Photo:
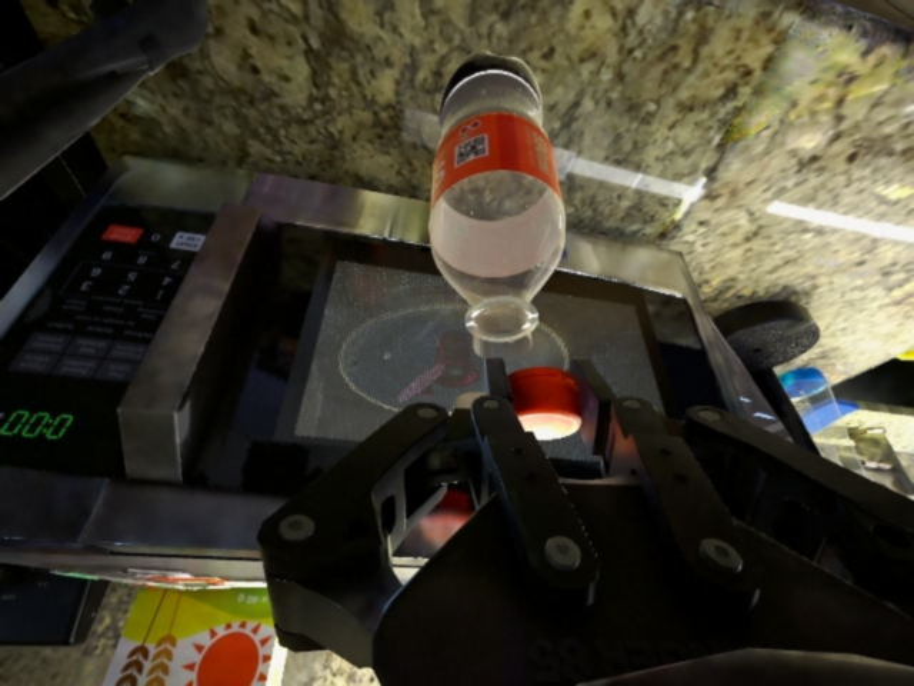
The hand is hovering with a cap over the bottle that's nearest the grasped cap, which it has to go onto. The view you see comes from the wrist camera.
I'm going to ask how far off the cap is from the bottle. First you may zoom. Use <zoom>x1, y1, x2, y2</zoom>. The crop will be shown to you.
<zoom>450, 220, 680, 450</zoom>
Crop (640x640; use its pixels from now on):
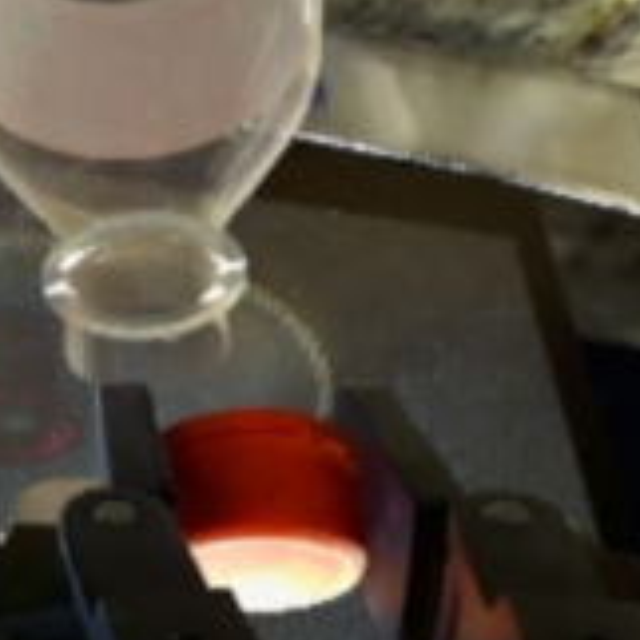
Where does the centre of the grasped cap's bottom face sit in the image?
(245, 461)
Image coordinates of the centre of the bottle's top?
(143, 284)
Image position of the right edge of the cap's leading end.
(355, 456)
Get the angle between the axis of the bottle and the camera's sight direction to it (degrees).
54°
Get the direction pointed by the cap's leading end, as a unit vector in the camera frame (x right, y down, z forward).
[0.03, -0.84, 0.54]
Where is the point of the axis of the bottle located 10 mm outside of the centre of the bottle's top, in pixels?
(146, 336)
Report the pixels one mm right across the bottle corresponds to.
6.2
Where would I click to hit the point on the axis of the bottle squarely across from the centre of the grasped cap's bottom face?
(154, 485)
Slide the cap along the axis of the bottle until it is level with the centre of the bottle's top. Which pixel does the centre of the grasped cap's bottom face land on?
(223, 255)
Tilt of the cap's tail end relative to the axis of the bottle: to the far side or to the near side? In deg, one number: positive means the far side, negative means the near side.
0
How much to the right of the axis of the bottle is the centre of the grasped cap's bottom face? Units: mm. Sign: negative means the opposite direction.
13.0
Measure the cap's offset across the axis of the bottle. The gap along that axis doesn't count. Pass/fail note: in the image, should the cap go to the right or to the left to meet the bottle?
To the left
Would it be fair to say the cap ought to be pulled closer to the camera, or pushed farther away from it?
pushed
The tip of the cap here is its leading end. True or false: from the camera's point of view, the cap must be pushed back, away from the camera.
True
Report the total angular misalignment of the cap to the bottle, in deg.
1°
